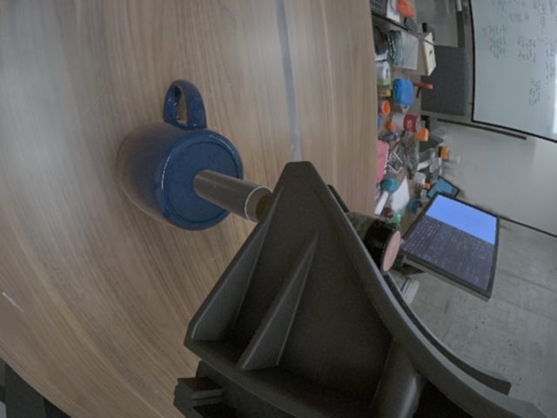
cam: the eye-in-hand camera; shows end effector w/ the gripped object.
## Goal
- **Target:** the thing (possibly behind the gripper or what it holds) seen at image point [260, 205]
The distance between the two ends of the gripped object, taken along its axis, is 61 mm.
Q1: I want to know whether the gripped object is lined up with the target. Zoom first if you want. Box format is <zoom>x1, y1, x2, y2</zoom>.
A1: <zoom>210, 150, 310, 250</zoom>
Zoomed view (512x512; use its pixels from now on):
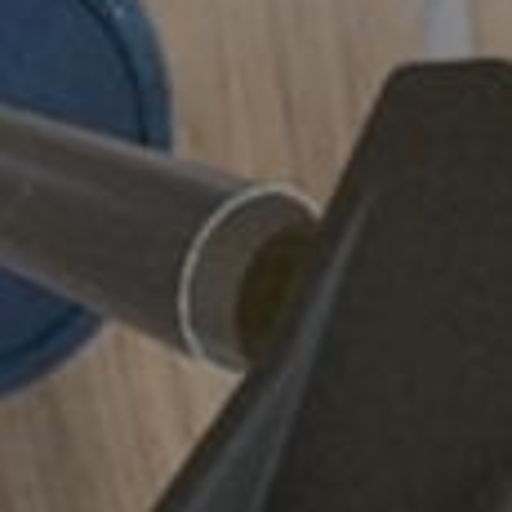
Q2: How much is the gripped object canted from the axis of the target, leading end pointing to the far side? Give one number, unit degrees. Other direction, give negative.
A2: -1
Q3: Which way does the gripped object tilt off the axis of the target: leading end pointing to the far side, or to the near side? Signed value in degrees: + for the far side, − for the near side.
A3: -1
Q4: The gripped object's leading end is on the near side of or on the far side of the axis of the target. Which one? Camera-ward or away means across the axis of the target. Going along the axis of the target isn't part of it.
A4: Near side
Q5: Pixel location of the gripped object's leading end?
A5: (297, 300)
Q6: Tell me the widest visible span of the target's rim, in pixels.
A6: 187 px
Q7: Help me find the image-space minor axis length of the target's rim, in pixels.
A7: 134 px
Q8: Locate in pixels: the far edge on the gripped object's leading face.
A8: (351, 321)
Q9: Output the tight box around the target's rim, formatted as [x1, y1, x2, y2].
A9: [187, 192, 329, 373]
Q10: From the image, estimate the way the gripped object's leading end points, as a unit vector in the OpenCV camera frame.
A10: [-0.71, -0.24, 0.66]
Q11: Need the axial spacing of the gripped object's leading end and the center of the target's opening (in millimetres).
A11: 7.4 mm
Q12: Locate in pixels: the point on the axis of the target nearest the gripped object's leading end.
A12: (313, 304)
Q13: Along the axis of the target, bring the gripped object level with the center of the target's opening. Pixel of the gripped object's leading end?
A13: (245, 279)
